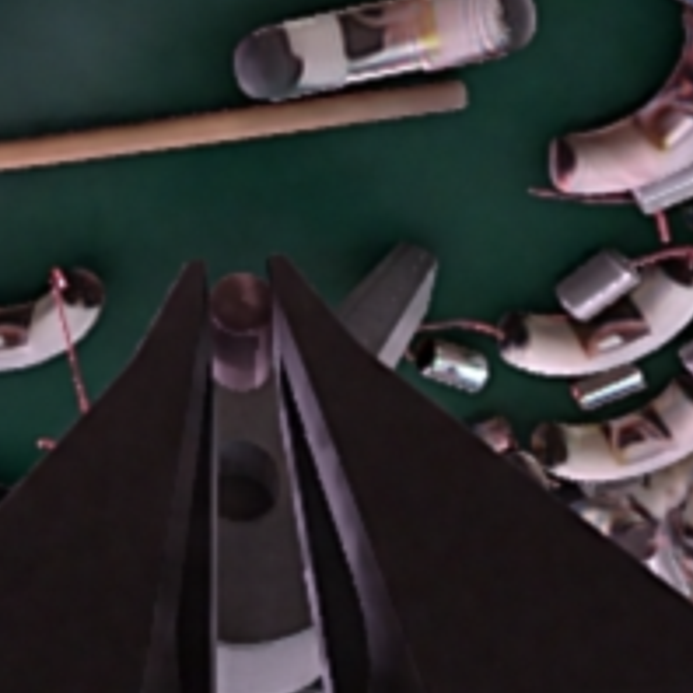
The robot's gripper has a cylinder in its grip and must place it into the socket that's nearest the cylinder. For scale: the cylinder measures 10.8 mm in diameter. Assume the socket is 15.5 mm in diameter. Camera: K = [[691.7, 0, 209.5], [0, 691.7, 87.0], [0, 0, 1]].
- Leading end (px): (240, 361)
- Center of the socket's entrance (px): (239, 479)
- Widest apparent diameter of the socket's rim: 85 px
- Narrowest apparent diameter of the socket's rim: 81 px
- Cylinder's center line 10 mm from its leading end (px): (241, 329)
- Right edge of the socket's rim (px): (281, 482)
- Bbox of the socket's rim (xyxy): [197, 440, 280, 522]
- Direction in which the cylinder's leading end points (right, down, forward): [0.00, 0.77, 0.64]
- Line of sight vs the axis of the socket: 31°
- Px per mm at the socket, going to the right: 5.4
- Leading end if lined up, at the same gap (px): (242, 386)
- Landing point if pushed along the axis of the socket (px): (236, 452)

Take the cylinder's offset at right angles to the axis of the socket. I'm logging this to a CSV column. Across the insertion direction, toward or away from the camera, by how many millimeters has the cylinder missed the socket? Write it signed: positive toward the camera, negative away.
-5

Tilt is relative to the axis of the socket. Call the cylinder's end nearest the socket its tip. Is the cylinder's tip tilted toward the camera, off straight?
No.

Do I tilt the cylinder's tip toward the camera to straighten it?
Yes.
